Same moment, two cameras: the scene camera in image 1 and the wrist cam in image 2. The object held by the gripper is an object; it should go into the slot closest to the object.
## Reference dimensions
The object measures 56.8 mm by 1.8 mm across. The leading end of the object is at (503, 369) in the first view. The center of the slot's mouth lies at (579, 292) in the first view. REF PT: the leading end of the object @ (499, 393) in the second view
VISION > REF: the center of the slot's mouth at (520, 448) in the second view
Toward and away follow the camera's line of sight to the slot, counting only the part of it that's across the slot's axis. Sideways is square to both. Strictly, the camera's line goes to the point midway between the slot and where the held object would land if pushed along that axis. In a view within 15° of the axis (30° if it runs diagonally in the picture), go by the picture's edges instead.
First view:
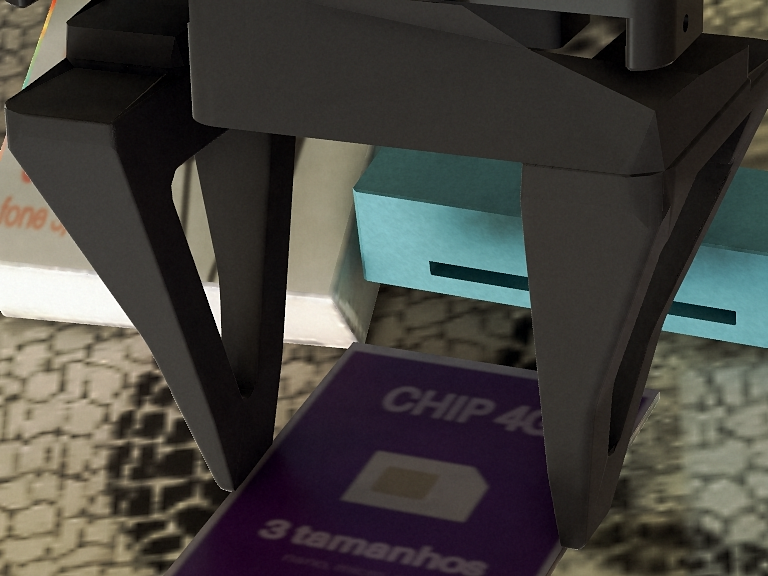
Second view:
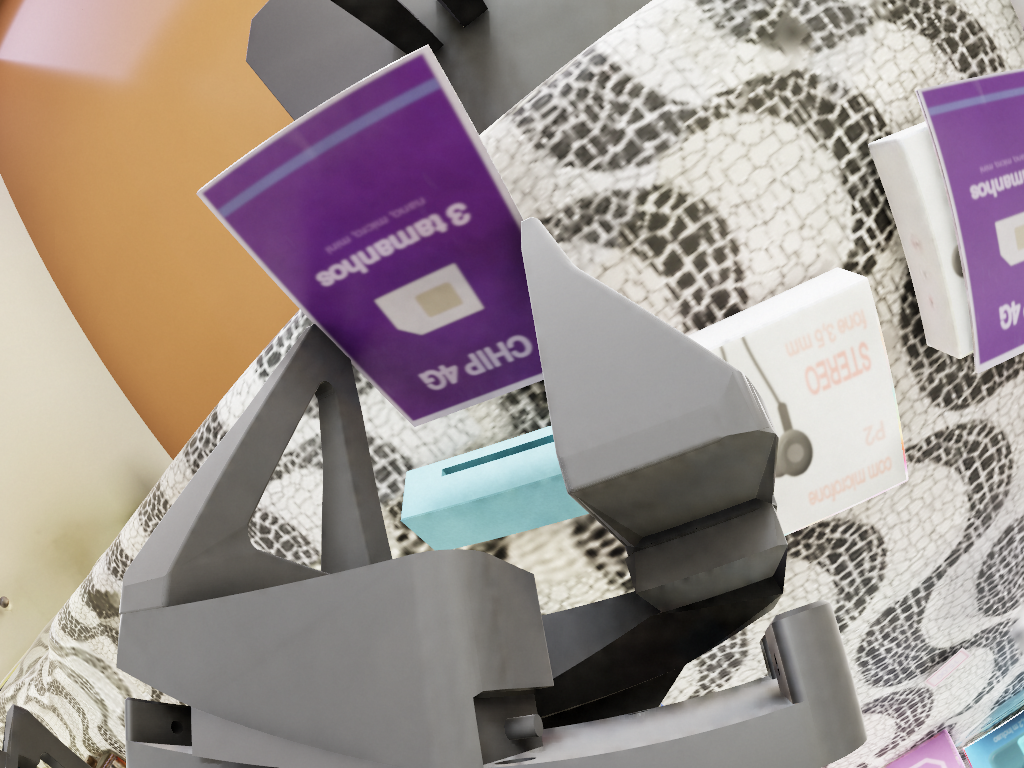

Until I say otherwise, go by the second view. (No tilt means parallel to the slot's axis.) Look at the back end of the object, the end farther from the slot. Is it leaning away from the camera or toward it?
Toward it
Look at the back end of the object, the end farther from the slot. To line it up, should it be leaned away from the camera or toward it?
Away
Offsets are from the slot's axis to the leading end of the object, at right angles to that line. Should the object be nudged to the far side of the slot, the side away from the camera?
Yes
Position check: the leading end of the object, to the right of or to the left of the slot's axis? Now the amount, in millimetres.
Right, 4.1 mm
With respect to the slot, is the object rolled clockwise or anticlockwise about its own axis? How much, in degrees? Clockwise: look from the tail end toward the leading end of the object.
Anticlockwise, 1 deg
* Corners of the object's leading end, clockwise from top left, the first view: (353, 341), (660, 390), (660, 399), (354, 350)
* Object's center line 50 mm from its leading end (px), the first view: (390, 528)
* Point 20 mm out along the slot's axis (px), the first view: (541, 358)
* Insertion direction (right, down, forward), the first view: [0.39, -0.57, 0.72]
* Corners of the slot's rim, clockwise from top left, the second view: (441, 469), (605, 416), (607, 424), (441, 476)
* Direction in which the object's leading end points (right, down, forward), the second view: [0.41, 0.58, 0.71]
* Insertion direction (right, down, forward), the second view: [0.41, 0.66, 0.63]
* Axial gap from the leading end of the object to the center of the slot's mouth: 25.8 mm
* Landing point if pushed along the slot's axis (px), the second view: (534, 446)
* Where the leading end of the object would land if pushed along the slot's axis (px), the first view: (554, 284)
